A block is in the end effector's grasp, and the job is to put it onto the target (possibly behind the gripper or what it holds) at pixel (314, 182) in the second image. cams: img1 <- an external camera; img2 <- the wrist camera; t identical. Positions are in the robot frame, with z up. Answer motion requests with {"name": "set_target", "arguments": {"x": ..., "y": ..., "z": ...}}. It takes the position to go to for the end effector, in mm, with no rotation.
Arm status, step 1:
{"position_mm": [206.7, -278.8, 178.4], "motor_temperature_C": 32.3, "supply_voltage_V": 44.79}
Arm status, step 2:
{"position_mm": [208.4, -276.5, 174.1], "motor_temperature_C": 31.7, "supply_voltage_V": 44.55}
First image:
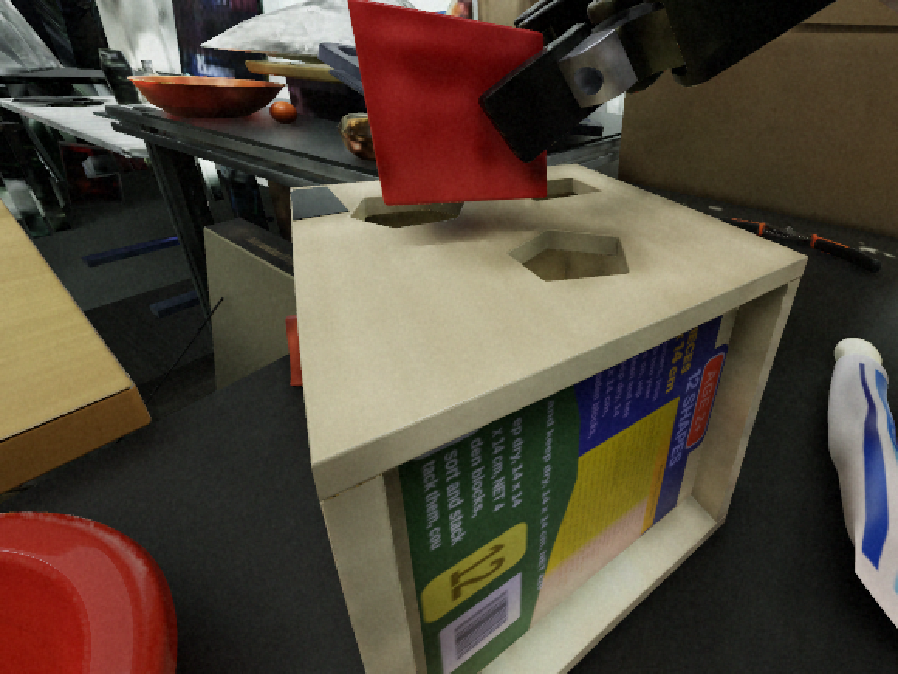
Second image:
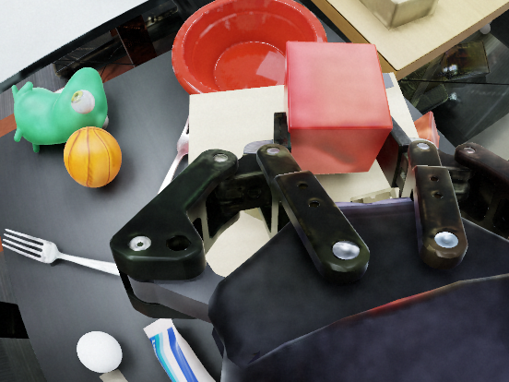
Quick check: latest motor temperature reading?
31.7 C
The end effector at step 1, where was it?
[206.7, -278.8, 178.4]
